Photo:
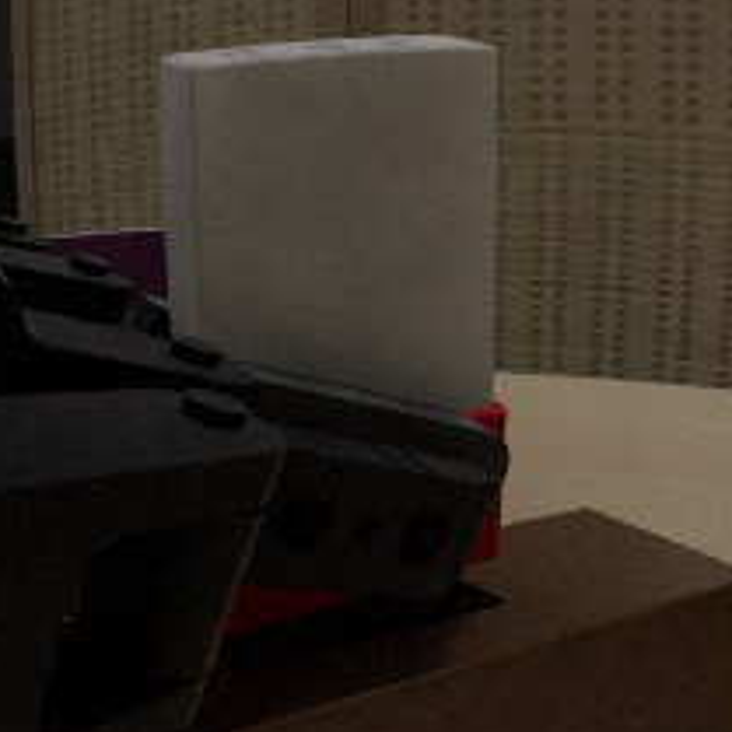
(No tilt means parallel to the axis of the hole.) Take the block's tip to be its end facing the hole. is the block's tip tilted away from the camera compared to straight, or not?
yes

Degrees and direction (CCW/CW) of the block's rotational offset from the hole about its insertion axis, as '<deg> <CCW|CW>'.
7 CW

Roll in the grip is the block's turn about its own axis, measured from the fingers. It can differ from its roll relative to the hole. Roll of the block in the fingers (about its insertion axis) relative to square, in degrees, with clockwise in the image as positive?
6°

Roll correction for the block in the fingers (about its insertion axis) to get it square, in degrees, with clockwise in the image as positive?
-6°
